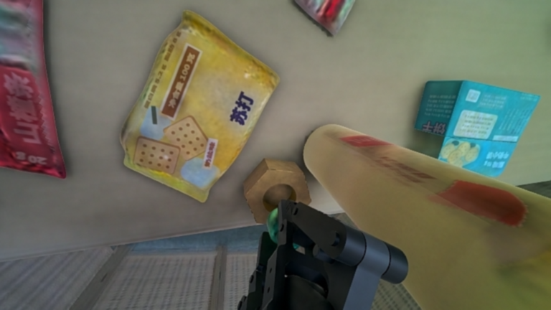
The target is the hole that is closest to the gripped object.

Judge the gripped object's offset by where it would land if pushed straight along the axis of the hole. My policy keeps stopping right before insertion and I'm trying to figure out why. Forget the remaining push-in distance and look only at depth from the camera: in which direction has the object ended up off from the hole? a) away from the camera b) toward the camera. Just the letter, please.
a
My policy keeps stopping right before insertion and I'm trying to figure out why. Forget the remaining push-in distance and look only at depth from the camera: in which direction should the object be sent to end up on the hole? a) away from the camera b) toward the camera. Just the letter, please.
b
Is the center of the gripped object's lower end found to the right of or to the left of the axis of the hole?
Left
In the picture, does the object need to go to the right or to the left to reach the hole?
It needs to go to the right.
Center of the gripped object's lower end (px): (282, 219)
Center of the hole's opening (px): (279, 199)
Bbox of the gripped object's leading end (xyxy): [266, 205, 298, 232]
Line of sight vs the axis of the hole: 34.8°
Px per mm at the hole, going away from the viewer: 0.8
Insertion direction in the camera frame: [-0.20, -0.32, 0.93]
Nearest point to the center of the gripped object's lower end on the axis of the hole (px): (284, 211)
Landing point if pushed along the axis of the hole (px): (278, 206)
